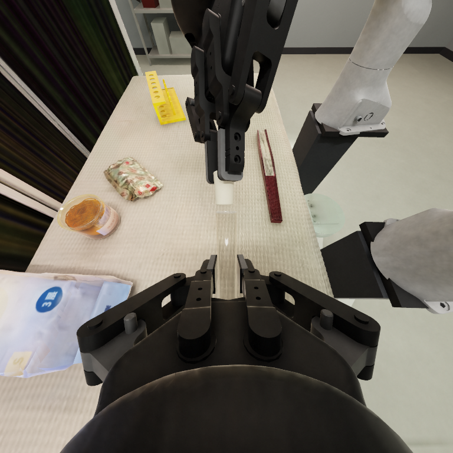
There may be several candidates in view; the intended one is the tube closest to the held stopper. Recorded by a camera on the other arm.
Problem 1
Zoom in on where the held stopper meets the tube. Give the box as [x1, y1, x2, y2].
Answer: [170, 150, 270, 250]
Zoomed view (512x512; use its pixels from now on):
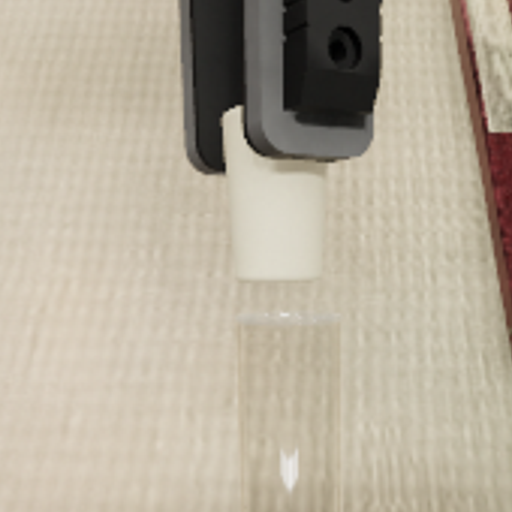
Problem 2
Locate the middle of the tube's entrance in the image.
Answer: x=288, y=314
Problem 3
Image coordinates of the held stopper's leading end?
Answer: x=278, y=281
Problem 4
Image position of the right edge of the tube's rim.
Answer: x=335, y=314
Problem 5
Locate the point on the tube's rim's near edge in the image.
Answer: x=288, y=318
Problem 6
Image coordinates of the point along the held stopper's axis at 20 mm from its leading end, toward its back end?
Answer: x=276, y=170
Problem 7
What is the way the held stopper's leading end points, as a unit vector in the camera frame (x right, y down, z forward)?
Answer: [0.02, 0.99, 0.16]
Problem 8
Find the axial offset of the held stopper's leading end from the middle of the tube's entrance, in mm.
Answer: 6.2 mm
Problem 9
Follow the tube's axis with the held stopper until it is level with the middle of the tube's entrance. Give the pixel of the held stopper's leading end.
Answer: x=279, y=315
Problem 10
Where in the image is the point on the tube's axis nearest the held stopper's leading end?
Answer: x=287, y=281
